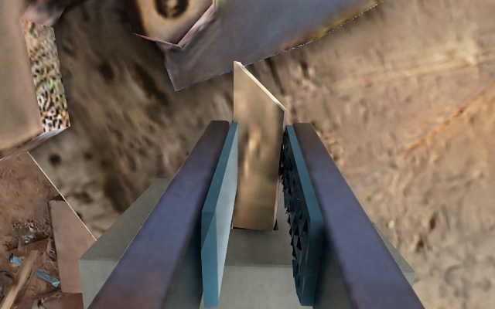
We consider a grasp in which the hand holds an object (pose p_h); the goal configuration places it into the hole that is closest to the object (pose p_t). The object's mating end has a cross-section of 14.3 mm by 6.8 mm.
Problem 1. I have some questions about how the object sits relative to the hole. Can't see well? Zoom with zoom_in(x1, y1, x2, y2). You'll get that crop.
zoom_in(160, 30, 410, 280)
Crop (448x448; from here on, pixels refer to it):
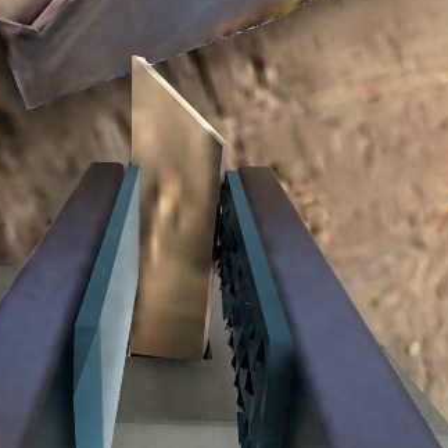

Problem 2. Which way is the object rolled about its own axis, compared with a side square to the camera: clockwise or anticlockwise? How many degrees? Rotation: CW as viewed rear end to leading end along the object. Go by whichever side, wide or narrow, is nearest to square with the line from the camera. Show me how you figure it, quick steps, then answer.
Across its leading end, its midline runs from (134, 344) to (204, 355)
Square to the camera, that would run from (133, 348) to (204, 352)
So it's rolled about 11° clockwise
Answer: clockwise, 11°

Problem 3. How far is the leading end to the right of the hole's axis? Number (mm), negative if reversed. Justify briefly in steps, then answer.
Leading end at (169, 350), hole at (170, 347)
Gap along the axis ≈ 1.3 mm
Pushed straight in, it lands at (168, 356)
Its miss has a component of 0.9 px to the left
Scale that way ≈ 5.16 px/mm
Offset = 0.9 / 5.16 = 0.2 mm
Answer: -0.2

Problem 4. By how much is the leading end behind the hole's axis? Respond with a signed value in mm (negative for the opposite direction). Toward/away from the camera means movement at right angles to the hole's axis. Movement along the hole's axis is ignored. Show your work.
Leading end at (169, 350), hole at (170, 347)
Gap along the axis ≈ 1.3 mm
Pushed straight in, it lands at (168, 356)
Its miss has a component of 8.4 px toward the viewer
Scale that way ≈ 2.42 px/mm
Offset = 8.4 / 2.42 = 3.5 mm
Answer: -3.5

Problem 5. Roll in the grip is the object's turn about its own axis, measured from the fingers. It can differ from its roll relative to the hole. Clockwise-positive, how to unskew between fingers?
-11°

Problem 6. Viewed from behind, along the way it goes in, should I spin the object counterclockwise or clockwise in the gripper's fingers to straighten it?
counterclockwise

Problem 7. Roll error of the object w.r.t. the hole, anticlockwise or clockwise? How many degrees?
clockwise, 13°
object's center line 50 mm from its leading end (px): (181, 78)
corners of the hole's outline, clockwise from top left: (130, 336), (209, 339), (212, 359), (127, 356)
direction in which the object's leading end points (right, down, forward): [-0.04, 0.97, 0.24]
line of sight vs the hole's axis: 63°
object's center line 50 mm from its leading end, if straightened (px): (180, 78)
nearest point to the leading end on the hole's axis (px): (170, 341)
